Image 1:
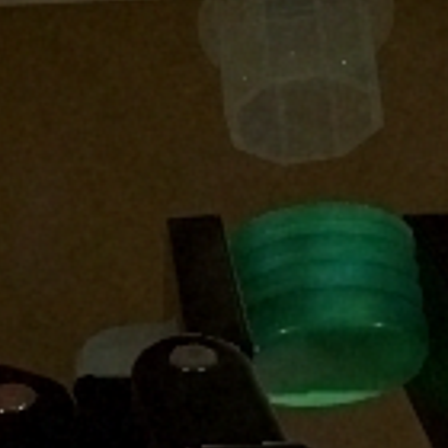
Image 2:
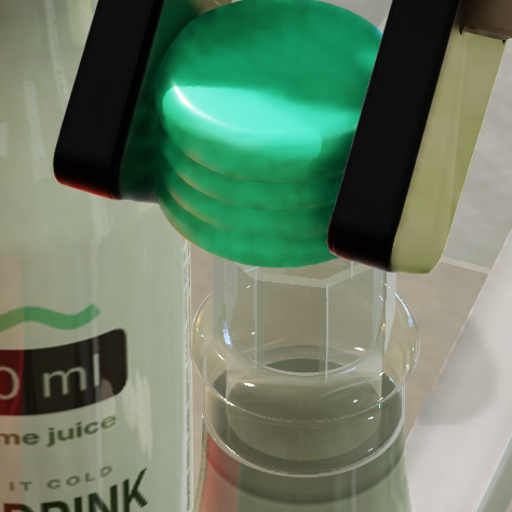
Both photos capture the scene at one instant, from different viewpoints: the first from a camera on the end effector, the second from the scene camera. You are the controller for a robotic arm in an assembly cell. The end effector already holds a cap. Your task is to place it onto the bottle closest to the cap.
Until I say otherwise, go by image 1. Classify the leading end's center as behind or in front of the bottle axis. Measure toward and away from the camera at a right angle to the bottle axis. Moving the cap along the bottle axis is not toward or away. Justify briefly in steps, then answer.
Image 1: leading end at (313,250), bottle at (304,119)
Image 2: leading end at (278,192), bottle at (305,229)
Let g be the gap along the axis, d the offset away from image 1's camera, and s the offset to the right in image 1
s ≈ -0.5 mm
In image 1 it looks 16.8 mm out along the axis: 0.81 g + 0.58 d = 16.8
In image 2 it looks 3.8 mm out along the axis: 0.79 g - 0.6 d - 0.14 s = 3.8
Solving: g = 13.0 mm, d = 10.9 mm
Final answer: Behind
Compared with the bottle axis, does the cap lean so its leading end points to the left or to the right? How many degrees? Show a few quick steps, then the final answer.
Leading end at (313,250)
10 mm back along its center line: (321,320)
If it were straight, that would be at (319,319)
The difference has a component of 1.5 px to the right
At about 8.11 px/mm, that's 1.5 / 8.11 = 0.2 mm
Its tail end leans asin(0.2 / 10) = 1° that way, so its leading end points to the left
Final answer: Left, 1 deg
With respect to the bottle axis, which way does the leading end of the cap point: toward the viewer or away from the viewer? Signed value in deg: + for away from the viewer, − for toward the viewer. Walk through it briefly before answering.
If it were straight, the cap would be seen about 60° from end-on
It's seen about 62° from end-on
Its tail end leans 62 - 60 = 2° away from the viewer, so its leading end points toward the viewer
Final answer: -2
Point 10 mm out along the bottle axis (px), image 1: (311,185)
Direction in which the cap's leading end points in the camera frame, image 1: [-0.03, -0.89, 0.45]
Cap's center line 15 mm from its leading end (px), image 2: (280,79)
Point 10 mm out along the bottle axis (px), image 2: (305,156)
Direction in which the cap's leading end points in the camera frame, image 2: [0.02, 0.74, 0.67]
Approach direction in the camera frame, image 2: [0.03, 0.77, 0.64]
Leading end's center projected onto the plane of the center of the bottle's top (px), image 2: (278,288)
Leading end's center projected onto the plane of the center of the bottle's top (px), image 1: (304,166)
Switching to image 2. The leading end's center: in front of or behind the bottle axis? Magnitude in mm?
In front, 10.3 mm
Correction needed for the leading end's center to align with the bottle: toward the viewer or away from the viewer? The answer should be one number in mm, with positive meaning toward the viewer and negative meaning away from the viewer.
-10.3
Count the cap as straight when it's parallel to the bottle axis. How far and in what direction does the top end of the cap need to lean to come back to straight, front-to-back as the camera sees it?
2° away from the camera
